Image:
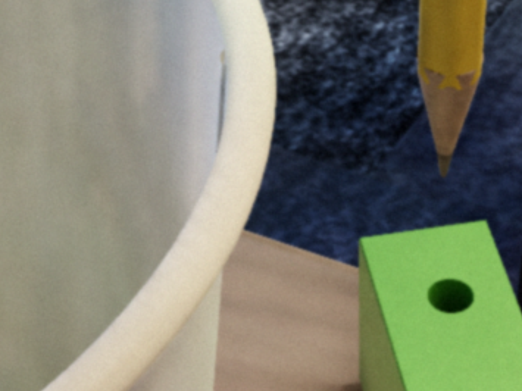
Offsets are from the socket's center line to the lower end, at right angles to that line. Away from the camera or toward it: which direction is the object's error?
Toward the camera.

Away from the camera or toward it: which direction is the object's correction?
Away from the camera.

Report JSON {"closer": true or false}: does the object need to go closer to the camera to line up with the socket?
{"closer": false}

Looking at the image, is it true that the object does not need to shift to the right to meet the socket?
No

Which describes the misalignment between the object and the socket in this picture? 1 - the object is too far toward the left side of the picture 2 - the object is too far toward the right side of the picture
1

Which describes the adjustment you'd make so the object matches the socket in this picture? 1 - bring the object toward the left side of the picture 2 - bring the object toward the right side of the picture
2
